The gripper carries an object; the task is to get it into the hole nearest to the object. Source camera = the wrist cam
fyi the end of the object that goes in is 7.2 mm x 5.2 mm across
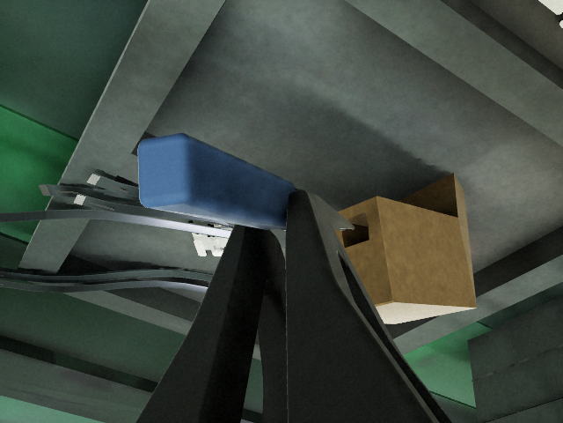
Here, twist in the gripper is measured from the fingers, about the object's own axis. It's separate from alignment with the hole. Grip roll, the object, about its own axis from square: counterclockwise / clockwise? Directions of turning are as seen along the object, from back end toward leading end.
clockwise
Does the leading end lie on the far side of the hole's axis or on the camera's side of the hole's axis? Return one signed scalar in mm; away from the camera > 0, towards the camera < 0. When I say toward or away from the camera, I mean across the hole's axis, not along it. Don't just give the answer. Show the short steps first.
Leading end at (349, 228), hole at (354, 230)
Gap along the axis ≈ 7.2 mm
Pushed straight in, it lands at (363, 230)
Its miss has a component of 8.5 px towards the camera
Scale that way ≈ 2.27 px/mm
Offset = 8.5 / 2.27 = 3.7 mm
Answer: -3.7
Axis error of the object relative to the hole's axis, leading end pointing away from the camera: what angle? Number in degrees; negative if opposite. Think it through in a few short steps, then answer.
If it were straight, the object would be seen about 42° from end-on
It's seen about 14° from end-on
Its back end leans 42 - 14 = 28° towards the camera, so its leading end points away from the camera
Answer: +28
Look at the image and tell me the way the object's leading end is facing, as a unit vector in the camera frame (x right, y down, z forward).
[0.35, 0.10, 0.93]
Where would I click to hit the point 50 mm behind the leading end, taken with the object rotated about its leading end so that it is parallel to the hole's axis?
(226, 203)
